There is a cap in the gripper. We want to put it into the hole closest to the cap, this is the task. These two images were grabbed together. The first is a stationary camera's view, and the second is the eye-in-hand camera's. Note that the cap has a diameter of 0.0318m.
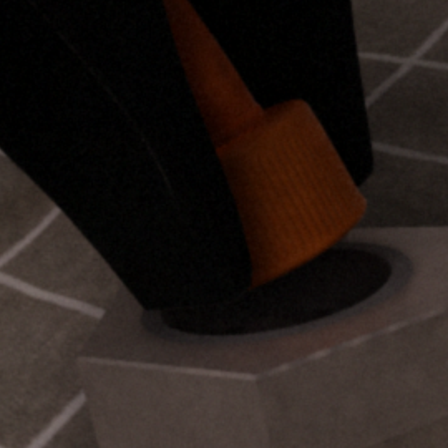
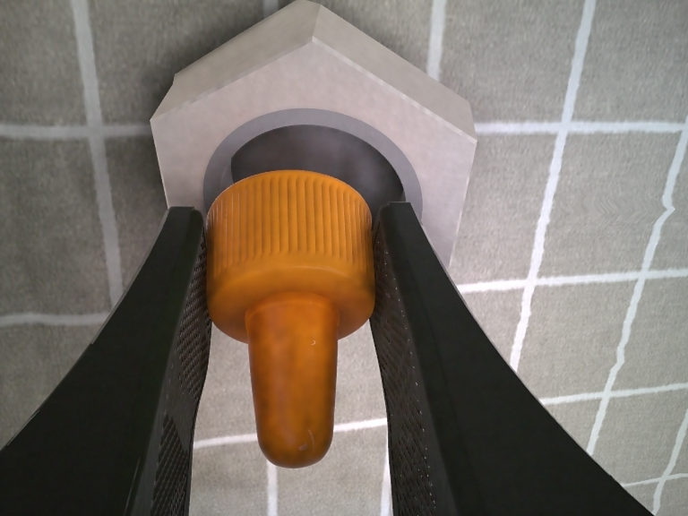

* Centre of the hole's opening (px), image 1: (272, 288)
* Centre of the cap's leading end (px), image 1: (277, 248)
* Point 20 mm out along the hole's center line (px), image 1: (247, 171)
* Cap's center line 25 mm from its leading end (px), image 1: (205, 114)
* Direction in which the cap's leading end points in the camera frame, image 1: [0.50, 0.85, 0.19]
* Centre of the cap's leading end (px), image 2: (290, 225)
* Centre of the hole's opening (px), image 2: (312, 208)
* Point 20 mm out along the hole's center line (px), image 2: (300, 276)
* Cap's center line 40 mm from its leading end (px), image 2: (296, 425)
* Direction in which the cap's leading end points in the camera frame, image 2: [-0.08, -0.81, 0.58]
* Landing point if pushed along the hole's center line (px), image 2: (293, 208)
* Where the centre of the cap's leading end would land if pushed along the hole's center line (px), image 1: (284, 280)
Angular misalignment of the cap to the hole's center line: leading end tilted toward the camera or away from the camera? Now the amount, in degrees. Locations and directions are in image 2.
Toward, 11 deg
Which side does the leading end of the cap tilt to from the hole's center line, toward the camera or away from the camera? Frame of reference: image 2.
Toward
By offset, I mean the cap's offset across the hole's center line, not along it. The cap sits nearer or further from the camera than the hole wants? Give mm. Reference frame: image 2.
Further, 0.8 mm.
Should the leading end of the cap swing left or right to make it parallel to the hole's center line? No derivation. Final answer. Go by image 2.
Right
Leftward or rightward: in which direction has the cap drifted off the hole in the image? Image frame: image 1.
Rightward
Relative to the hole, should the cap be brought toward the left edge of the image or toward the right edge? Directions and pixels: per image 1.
It should be brought toward the left edge.
